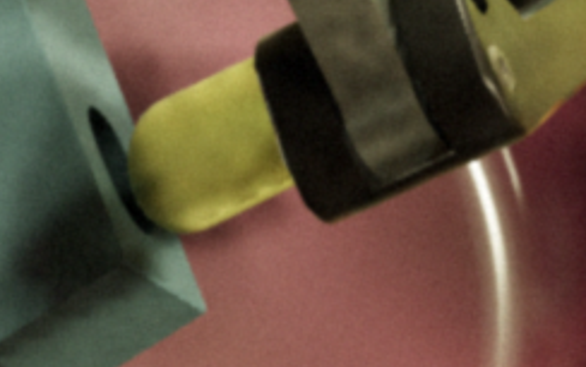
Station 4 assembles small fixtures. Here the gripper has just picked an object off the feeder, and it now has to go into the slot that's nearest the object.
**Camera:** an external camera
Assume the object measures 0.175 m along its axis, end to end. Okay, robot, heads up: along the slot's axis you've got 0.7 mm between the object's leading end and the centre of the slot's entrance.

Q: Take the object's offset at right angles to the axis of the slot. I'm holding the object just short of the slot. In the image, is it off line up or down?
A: down
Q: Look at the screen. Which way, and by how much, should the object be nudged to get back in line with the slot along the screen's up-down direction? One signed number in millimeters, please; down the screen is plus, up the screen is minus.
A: -3 mm
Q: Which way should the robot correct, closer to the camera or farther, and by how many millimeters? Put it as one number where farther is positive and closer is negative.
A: +2 mm
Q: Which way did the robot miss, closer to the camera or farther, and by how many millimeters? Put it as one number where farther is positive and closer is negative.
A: -2 mm
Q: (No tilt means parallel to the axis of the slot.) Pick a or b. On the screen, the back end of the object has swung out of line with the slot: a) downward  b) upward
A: a
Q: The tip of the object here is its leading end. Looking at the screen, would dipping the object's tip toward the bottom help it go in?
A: Yes
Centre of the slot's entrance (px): [120, 170]
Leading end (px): [132, 188]
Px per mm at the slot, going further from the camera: 2.2
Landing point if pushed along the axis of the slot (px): [128, 191]
